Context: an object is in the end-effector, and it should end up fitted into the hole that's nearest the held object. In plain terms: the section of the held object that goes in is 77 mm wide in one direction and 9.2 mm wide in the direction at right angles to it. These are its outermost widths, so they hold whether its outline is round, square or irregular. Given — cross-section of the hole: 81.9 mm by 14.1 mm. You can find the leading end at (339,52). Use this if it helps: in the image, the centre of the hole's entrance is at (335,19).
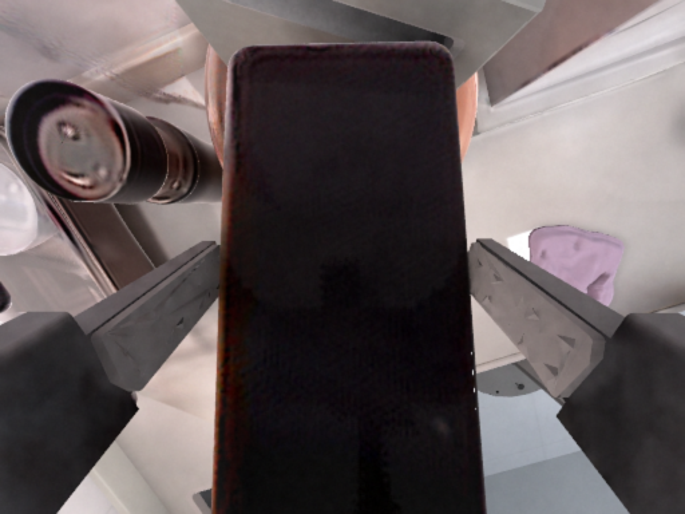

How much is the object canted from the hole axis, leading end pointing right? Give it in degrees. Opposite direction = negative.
-10

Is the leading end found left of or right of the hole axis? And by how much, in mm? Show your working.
Leading end at (339,52), hole at (335,19)
Gap along the axis ≈ 9.1 mm
Pushed straight in, it lands at (345,22)
Its miss has a component of 10.2 px right
Scale that way ≈ 3.01 px/mm
Offset = 10.2 / 3.01 = 3.4 mm
Final answer: Right, 3.4 mm

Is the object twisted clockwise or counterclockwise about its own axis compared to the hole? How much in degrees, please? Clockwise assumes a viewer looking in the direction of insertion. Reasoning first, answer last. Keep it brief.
Across its leading end, its midline runs from (244,55) to (435,50)
Matched to the hole, that would run from (241,48) to (432,57)
So it's rolled about 4° counterclockwise
Final answer: Counterclockwise, 4 degrees

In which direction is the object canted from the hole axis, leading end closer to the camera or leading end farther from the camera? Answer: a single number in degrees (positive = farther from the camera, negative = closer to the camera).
21
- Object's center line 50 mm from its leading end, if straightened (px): (311,194)
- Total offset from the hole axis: 3.4 mm
